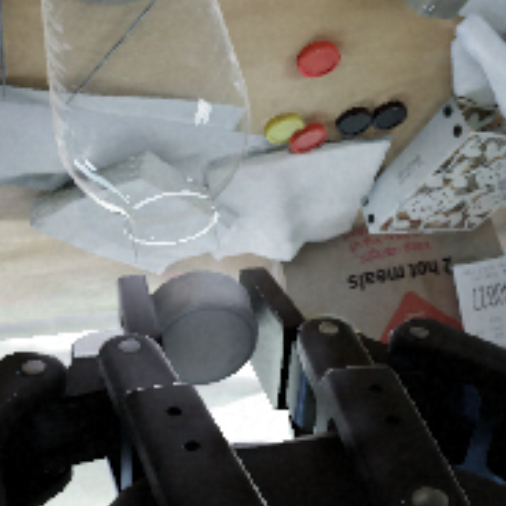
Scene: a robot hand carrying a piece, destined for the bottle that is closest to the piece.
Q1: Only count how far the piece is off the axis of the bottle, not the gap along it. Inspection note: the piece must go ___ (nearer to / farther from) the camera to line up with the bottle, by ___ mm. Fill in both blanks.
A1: Farther from, 7.1 mm

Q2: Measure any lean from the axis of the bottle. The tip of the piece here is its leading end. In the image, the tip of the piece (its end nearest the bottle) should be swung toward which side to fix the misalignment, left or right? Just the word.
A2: right

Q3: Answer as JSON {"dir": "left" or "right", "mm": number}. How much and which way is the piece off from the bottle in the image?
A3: {"dir": "right", "mm": 1.8}

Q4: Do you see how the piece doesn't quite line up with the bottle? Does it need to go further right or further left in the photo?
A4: It needs to go further left.

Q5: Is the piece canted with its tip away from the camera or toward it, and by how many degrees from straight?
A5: Tip away from the camera, 29.9°

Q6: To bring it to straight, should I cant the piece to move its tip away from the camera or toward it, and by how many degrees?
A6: Tip toward the camera, 29.9°

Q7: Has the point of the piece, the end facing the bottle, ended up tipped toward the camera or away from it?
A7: Away from it
